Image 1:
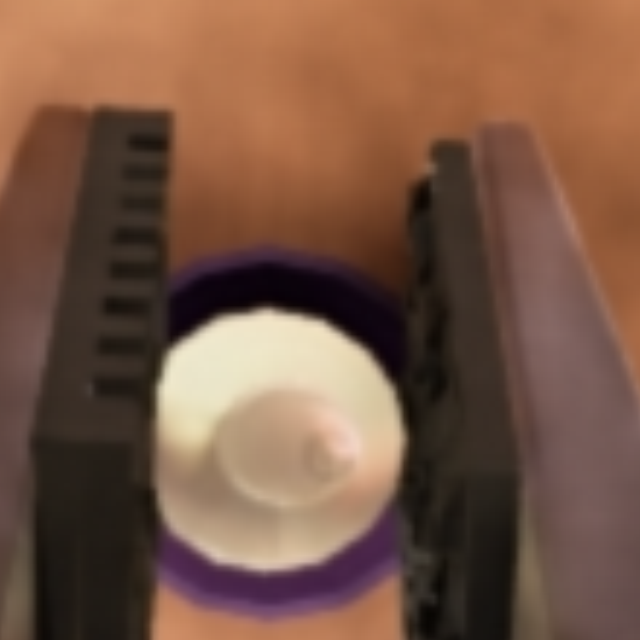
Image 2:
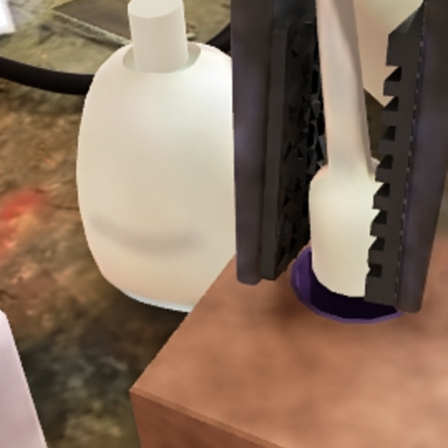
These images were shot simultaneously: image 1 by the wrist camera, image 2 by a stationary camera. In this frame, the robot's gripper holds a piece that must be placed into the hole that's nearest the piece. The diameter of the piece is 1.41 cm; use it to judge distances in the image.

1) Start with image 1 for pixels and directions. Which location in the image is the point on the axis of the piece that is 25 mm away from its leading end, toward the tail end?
[279, 443]
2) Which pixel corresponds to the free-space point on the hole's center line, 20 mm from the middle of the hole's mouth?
[267, 474]
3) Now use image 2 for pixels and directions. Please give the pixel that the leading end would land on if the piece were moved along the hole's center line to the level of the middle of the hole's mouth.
[360, 275]
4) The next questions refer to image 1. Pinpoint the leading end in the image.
[267, 440]
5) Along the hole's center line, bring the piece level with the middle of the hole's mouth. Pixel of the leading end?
[267, 435]
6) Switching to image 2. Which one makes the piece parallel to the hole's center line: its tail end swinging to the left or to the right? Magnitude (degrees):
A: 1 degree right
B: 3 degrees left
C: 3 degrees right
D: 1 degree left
C
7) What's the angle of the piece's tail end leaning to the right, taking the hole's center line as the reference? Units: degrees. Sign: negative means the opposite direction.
-3
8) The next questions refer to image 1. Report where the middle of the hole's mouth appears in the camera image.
[269, 434]
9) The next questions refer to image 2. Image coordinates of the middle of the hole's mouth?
[359, 275]
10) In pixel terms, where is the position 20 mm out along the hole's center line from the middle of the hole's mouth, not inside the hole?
[358, 180]
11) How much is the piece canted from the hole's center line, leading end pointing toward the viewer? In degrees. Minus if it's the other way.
-5
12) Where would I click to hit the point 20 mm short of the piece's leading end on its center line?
[351, 172]
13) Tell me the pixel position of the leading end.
[360, 261]
